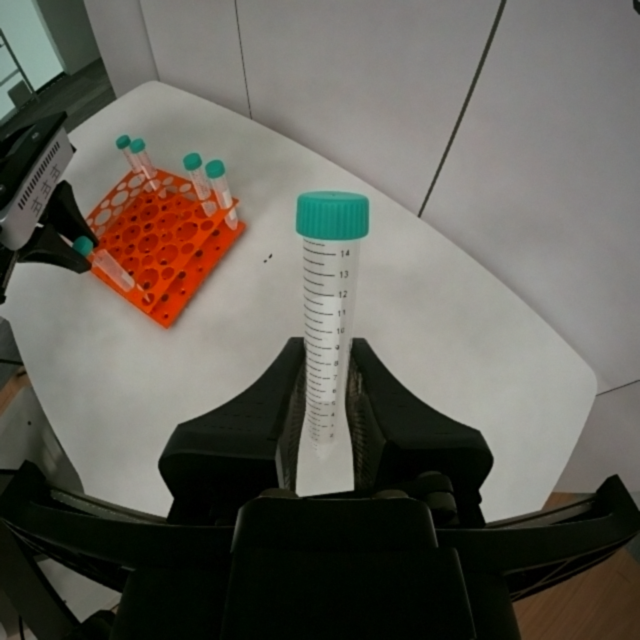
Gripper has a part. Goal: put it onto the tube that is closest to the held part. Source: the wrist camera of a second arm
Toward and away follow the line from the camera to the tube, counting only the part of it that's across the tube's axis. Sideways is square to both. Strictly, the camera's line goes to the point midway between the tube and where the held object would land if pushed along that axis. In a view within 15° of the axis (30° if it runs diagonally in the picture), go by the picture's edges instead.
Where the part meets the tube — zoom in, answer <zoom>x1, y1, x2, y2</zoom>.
<zoom>40, 200, 140, 300</zoom>
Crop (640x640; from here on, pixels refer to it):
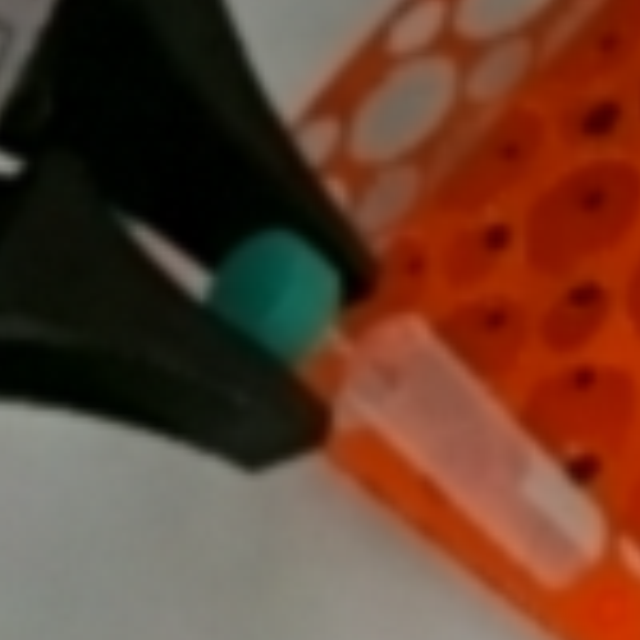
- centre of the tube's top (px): (383, 359)
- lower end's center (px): (286, 323)
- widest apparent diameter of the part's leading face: 142 px
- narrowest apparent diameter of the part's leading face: 78 px
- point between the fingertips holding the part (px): (324, 368)
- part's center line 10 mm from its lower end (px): (249, 286)
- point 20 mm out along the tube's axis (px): (316, 290)
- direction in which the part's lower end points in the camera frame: [0.02, 0.37, 0.93]
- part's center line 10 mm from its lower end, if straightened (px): (250, 287)
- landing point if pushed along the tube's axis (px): (360, 396)
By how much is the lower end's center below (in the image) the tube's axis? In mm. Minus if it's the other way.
7
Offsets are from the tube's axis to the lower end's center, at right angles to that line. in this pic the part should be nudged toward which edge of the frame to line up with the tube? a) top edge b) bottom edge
a
